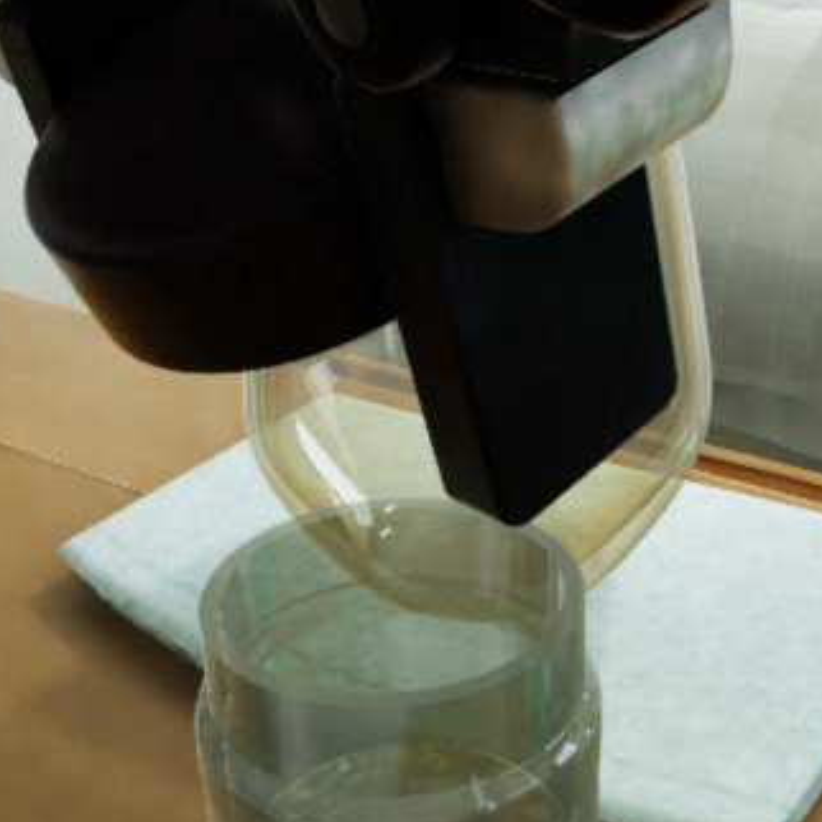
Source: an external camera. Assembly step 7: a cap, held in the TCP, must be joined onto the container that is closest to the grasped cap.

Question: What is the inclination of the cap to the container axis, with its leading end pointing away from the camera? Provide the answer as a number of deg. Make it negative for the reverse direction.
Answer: +17.1
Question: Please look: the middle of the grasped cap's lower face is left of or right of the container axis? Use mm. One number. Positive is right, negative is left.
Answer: -3.8
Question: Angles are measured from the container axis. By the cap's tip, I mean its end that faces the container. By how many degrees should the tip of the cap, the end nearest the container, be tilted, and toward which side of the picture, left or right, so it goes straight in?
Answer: 21.5° to the left
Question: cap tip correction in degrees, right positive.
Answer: -21.5
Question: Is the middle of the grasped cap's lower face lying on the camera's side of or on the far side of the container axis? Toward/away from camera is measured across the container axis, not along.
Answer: camera's side
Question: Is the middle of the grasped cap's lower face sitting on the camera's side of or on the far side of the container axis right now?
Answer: camera's side
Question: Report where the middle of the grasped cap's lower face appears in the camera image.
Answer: [324, 188]
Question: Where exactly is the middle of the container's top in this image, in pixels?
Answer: [392, 590]
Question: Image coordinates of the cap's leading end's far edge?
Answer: [295, 73]
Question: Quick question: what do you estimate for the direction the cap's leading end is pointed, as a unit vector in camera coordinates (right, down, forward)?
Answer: [0.36, 0.68, 0.64]
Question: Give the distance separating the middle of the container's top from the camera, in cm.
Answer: 14.7 cm
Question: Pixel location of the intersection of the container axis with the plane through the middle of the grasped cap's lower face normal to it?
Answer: [367, 176]
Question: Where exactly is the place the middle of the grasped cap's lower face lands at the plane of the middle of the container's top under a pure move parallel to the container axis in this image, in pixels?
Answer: [355, 610]
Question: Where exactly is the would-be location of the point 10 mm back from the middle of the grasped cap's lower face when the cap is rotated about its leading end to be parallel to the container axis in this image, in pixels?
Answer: [315, 72]
